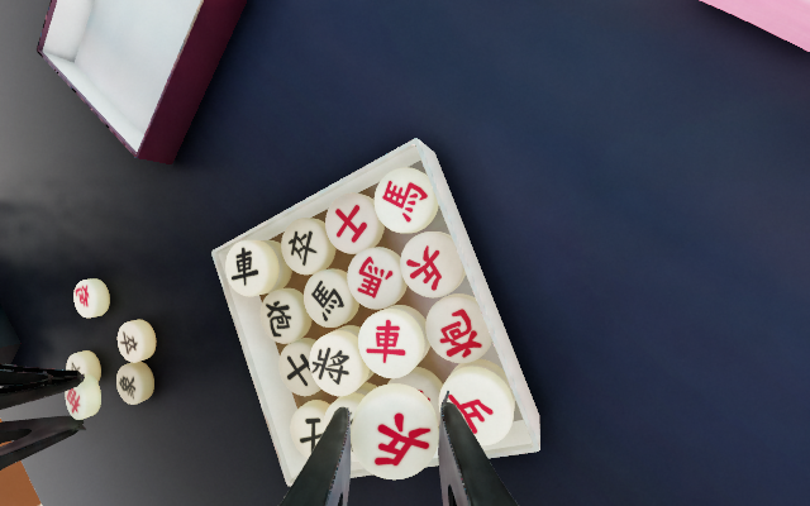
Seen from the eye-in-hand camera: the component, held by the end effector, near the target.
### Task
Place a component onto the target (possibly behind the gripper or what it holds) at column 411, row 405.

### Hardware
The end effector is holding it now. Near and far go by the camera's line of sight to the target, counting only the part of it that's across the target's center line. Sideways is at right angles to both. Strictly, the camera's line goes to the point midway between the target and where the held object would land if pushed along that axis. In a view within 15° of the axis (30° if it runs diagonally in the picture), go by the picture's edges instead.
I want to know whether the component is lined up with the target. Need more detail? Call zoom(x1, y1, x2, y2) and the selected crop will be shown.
zoom(310, 230, 560, 480)
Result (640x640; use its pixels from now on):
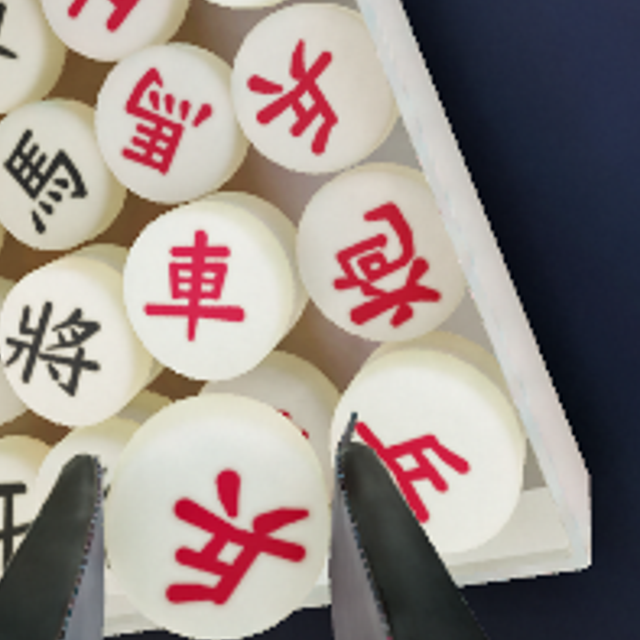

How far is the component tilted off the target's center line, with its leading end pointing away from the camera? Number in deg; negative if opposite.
14

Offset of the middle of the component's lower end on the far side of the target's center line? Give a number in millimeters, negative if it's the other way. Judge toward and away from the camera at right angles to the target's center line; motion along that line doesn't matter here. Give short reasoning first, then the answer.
Leading end at (218, 492), target at (261, 448)
Gap along the axis ≈ 29.4 mm
Pushed straight on, it lands at (291, 393)
Its miss has a component of 62.1 px towards the camera
Scale that way ≈ 5.58 px/mm
Offset = 62.1 / 5.58 = 11.1 mm
So: -11.1

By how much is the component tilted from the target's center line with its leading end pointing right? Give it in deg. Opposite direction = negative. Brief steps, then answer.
Leading end at (218, 492)
10 mm back along its center line: (217, 541)
If it were straight, that would be at (183, 539)
The difference has a component of 28.4 px right
At about 9.25 px/mm, that's 28.4 / 9.25 = 3.1 mm
Its tail end leans asin(3.1 / 10) = 18° that way, so its leading end points left
So: -18
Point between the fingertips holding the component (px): (219, 484)
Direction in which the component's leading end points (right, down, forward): [-0.02, -0.04, 1.00]
